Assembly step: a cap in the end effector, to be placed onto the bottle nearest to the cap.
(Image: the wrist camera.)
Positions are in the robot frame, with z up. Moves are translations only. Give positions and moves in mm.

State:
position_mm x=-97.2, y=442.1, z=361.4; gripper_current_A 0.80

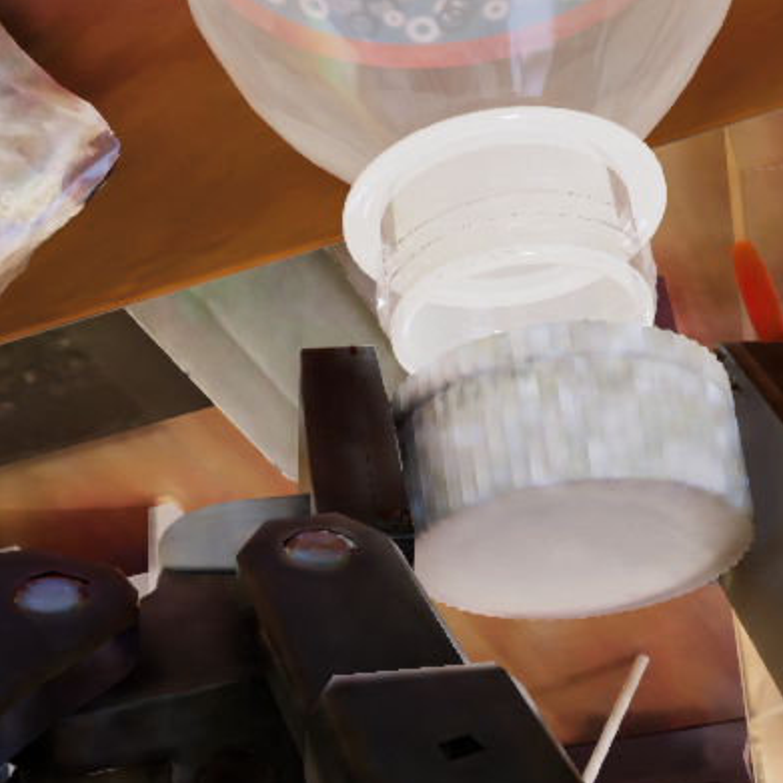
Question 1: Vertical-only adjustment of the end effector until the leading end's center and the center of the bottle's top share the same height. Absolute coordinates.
x=-97.2, y=442.1, z=350.0
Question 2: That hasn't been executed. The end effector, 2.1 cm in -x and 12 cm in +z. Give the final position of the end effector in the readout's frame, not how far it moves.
x=-118.2, y=442.1, z=481.4
